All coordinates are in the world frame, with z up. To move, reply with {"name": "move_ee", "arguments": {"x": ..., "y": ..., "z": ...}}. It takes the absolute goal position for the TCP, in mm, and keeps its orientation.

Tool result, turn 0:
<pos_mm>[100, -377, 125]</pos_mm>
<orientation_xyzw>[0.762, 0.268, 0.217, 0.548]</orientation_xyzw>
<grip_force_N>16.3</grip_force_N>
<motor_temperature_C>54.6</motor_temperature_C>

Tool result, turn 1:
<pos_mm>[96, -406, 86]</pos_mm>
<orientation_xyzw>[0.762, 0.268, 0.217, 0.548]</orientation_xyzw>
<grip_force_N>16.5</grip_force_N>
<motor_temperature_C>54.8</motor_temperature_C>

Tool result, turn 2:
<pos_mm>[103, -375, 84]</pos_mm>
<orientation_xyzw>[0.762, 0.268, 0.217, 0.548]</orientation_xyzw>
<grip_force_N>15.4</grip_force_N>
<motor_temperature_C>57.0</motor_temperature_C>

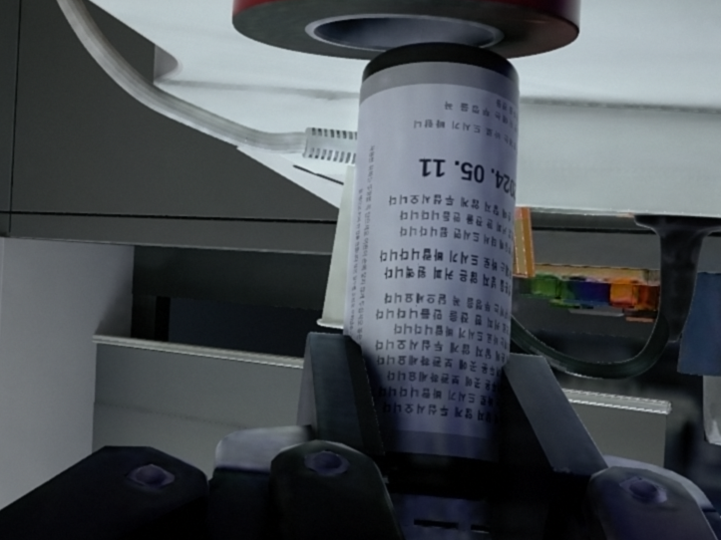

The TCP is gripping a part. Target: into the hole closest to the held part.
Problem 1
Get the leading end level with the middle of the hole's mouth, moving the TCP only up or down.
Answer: {"name": "move_ee", "arguments": {"x": 103, "y": -375, "z": 79}}
